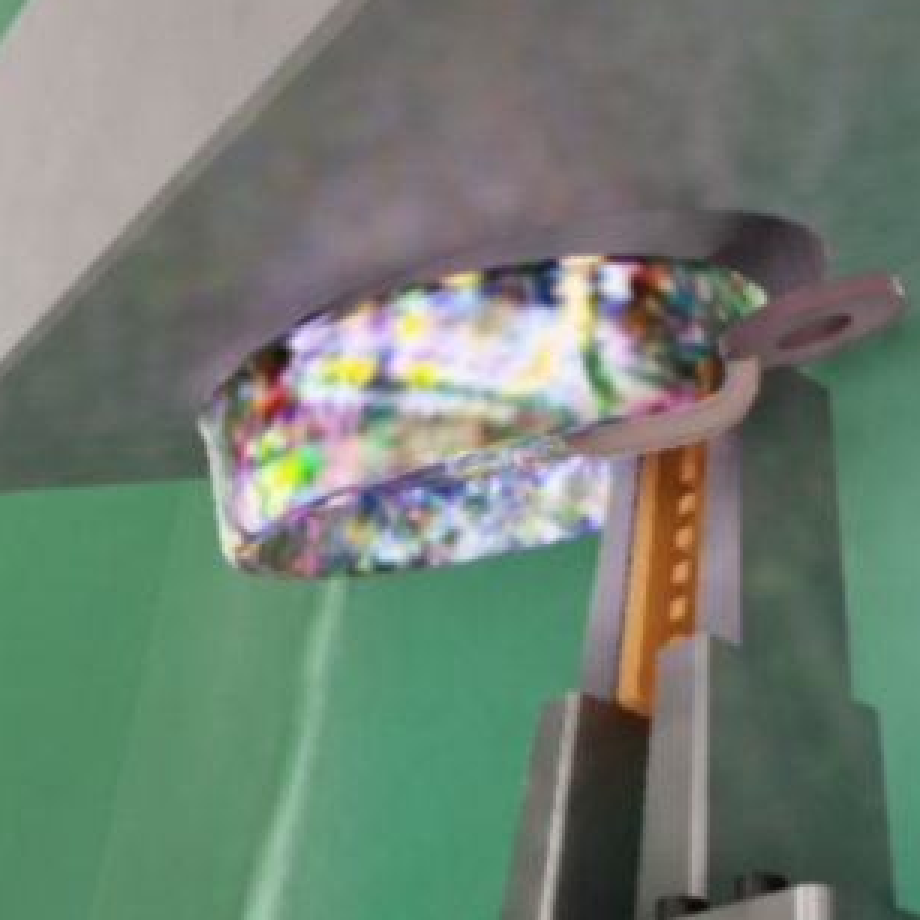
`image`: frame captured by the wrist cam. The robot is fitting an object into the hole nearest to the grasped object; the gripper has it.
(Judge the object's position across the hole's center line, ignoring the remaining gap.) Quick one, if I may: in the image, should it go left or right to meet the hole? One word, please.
right
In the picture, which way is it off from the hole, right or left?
left
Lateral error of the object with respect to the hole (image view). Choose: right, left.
Left
